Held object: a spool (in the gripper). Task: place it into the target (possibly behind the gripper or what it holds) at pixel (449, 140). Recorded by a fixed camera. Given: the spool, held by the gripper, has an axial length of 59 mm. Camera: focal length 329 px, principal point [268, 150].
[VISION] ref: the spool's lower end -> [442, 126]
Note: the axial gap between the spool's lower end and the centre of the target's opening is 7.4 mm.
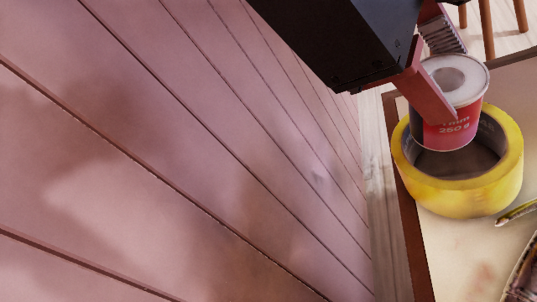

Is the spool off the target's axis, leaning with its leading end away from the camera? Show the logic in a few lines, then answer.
Leading end at [442, 126]
50 mm back along its center line: [444, 86]
If it were straight, that would be at [432, 86]
The difference has a component of 2.8 px towards the camera
At about 0.91 px/mm, that's 2.8 / 0.91 = 3.1 mm
Its top leans asin(3.1 / 50) = 4° that way, so its leading end points away from the camera
Answer: Yes
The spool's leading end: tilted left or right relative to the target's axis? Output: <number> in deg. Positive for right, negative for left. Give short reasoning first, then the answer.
Leading end at [442, 126]
50 mm back along its center line: [444, 86]
If it were straight, that would be at [432, 86]
The difference has a component of 11.1 px right
At about 1.5 px/mm, that's 11.1 / 1.5 = 7.4 mm
Its top leans asin(7.4 / 50) = 9° that way, so its leading end points left
Answer: -9
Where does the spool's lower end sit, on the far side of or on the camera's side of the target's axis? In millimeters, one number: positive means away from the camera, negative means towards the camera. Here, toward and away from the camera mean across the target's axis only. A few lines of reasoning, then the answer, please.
Leading end at [442, 126], target at [449, 140]
Gap along the axis ≈ 7.4 mm
Pushed straight in, it lands at [443, 132]
Its miss has a component of 9.2 px away from the camera
Scale that way ≈ 0.9 px/mm
Offset = 9.2 / 0.9 = 10.2 mm
Answer: 10.2
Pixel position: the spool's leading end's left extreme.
[410, 130]
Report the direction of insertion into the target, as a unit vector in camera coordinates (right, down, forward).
[0.49, 0.58, 0.65]
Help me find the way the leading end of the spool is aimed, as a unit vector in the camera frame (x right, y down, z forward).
[0.36, 0.55, 0.75]
